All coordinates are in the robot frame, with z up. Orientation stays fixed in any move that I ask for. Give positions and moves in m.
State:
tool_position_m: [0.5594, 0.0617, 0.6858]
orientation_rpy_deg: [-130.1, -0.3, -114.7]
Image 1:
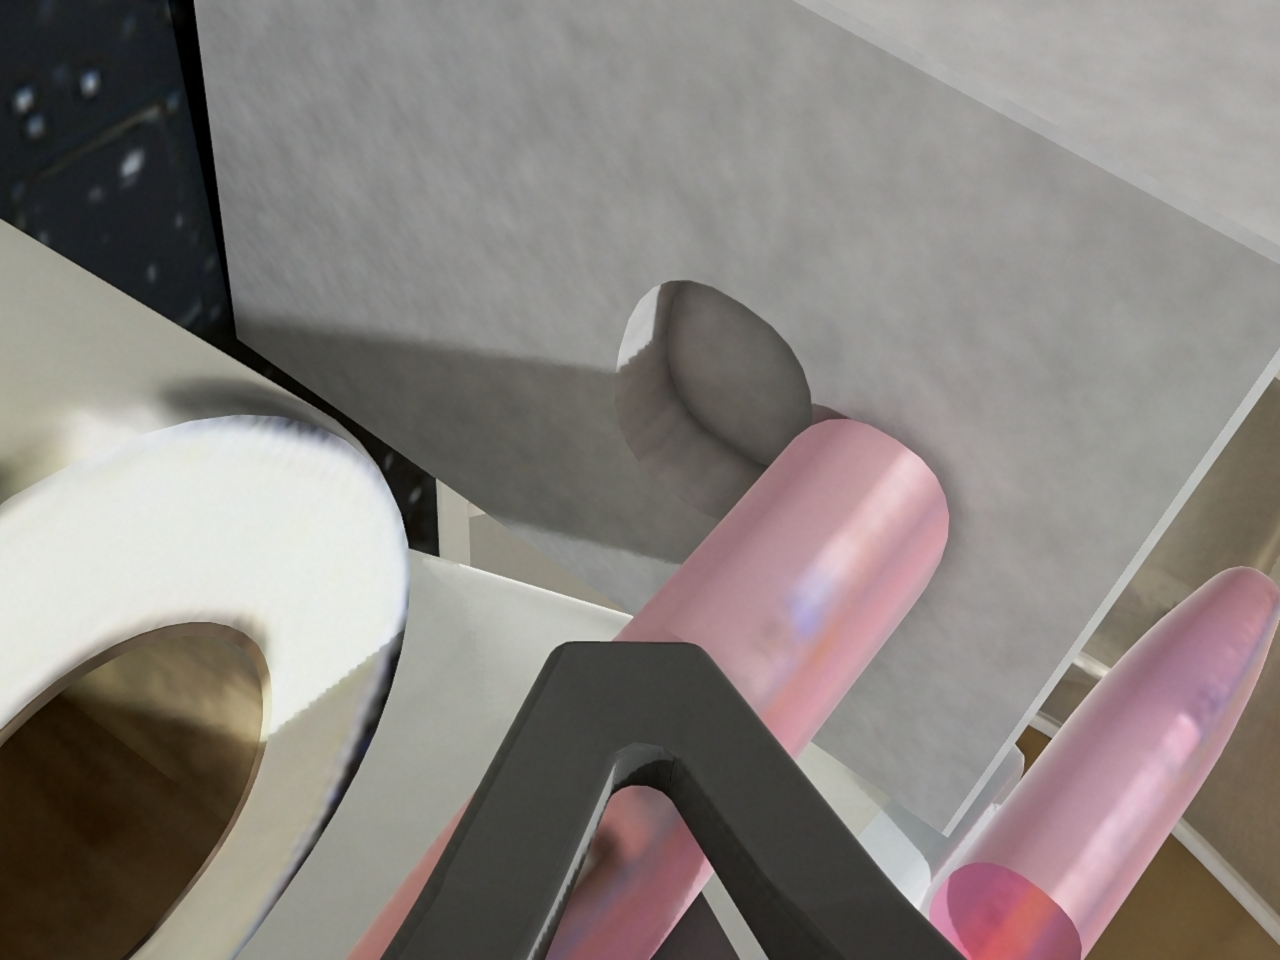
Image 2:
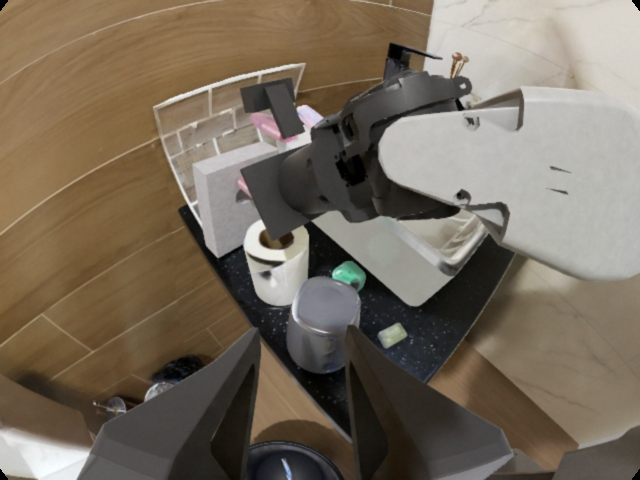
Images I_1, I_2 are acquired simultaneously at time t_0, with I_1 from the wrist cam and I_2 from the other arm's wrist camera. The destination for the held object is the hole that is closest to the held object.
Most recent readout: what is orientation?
[-130.1, -0.3, -114.7]
